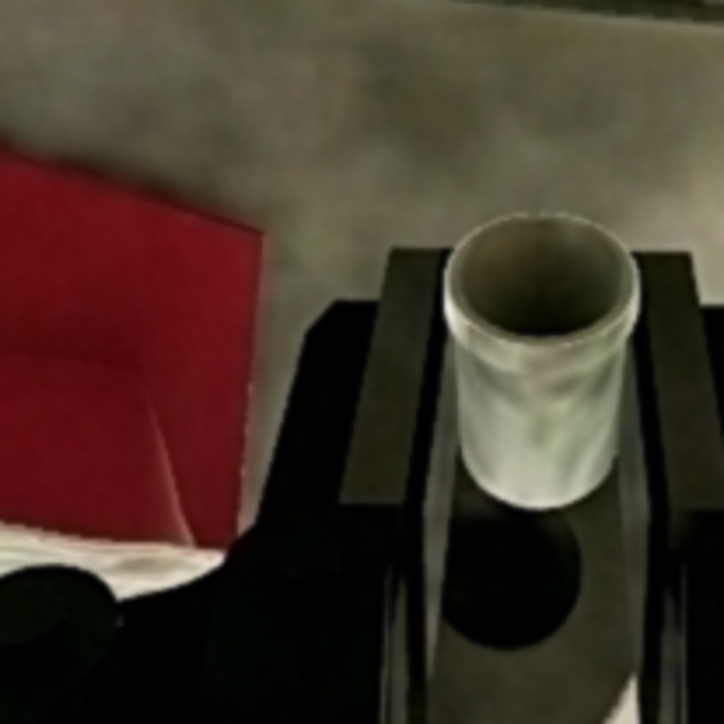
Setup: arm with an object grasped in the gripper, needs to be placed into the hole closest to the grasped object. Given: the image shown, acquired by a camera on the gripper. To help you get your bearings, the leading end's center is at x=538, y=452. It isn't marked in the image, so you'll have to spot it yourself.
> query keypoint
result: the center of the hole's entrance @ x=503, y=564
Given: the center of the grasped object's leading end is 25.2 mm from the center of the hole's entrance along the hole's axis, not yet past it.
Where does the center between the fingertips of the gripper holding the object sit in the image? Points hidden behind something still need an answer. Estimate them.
x=538, y=372
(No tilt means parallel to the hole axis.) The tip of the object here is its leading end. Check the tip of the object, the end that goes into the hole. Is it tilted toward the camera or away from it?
Toward the camera
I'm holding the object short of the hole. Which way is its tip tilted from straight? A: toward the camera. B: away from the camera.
A
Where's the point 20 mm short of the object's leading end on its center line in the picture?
x=541, y=291
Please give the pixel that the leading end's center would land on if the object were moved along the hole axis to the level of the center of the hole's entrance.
x=499, y=563
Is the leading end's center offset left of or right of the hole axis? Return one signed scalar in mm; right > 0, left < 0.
-0.4
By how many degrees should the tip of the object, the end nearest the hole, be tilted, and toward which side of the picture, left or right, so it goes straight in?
13° to the left
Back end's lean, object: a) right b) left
b
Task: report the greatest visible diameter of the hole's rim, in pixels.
166 px
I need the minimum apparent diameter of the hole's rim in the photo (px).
156 px
